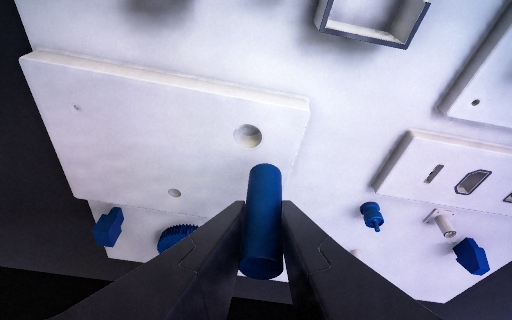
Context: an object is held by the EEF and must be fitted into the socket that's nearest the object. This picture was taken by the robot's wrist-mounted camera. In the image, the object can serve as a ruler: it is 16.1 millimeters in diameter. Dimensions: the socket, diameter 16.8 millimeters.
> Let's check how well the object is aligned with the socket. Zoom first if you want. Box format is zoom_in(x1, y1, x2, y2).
zoom_in(180, 90, 410, 320)
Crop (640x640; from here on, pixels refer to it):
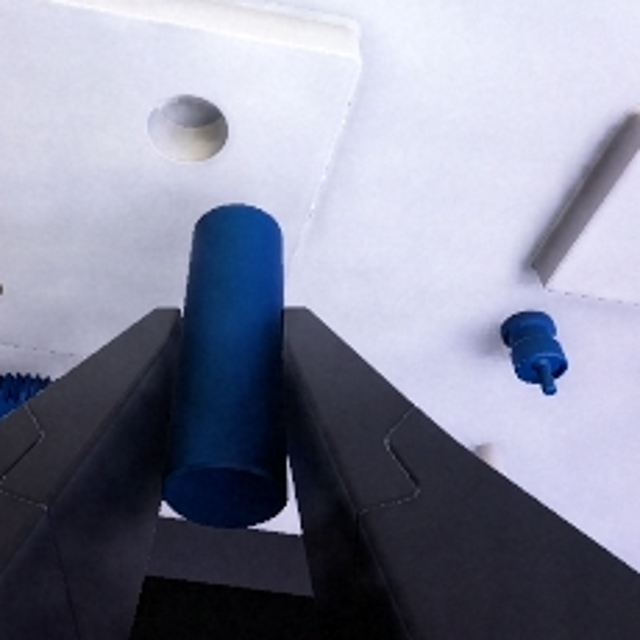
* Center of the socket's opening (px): [187, 130]
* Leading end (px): [237, 236]
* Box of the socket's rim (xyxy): [147, 96, 227, 162]
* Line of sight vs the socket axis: 34°
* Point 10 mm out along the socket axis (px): [183, 159]
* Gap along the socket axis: 28.9 mm
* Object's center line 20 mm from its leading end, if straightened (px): [234, 322]
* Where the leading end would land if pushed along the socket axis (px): [240, 143]
